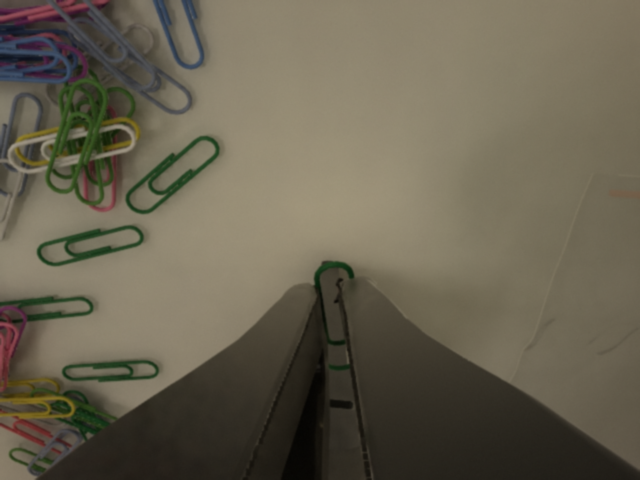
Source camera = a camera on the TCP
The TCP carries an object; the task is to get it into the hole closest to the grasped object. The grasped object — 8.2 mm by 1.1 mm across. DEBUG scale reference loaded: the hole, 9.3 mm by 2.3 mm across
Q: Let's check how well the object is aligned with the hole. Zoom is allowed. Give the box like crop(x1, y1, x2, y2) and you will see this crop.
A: crop(220, 210, 470, 460)
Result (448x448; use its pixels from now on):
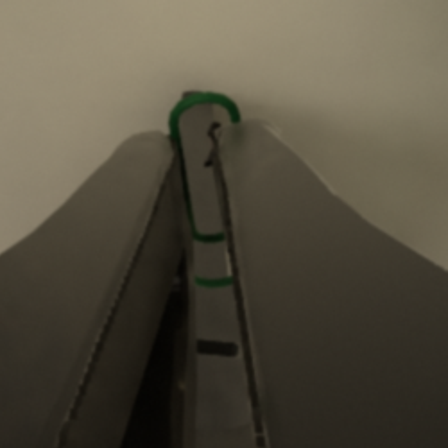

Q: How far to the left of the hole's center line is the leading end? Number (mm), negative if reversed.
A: -0.9

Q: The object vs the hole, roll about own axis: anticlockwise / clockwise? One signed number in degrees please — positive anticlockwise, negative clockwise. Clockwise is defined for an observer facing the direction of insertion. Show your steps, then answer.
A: Across its leading end, its midline runs from (195, 289) to (248, 280)
Matched to the hole, that would run from (194, 286) to (249, 283)
So it's rolled about 8° anticlockwise
Final answer: +8

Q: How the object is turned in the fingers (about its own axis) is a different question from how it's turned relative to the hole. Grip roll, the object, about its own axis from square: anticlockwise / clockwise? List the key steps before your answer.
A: Across its leading end, its midline runs from (195, 289) to (248, 280)
Square in the fingers, that would run from (194, 287) to (249, 283)
So it's rolled about 6° anticlockwise
Final answer: Anticlockwise

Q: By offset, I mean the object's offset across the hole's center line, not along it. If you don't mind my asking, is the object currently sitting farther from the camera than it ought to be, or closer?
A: closer

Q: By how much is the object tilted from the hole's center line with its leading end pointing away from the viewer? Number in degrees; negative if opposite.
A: +11

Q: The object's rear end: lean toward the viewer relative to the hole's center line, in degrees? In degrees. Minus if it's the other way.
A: +11

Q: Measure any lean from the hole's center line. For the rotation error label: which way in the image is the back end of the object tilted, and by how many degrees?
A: Left, 12°

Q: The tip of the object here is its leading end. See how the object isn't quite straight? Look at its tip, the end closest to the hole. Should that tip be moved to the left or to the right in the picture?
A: Left
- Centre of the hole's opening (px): (200, 346)
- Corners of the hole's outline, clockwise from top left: (162, 335), (238, 342), (239, 357), (162, 350)
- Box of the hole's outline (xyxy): [162, 335, 239, 357]
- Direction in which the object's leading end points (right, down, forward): [0.11, 0.71, 0.69]
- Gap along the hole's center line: 12.7 mm
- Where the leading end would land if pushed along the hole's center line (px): (205, 358)
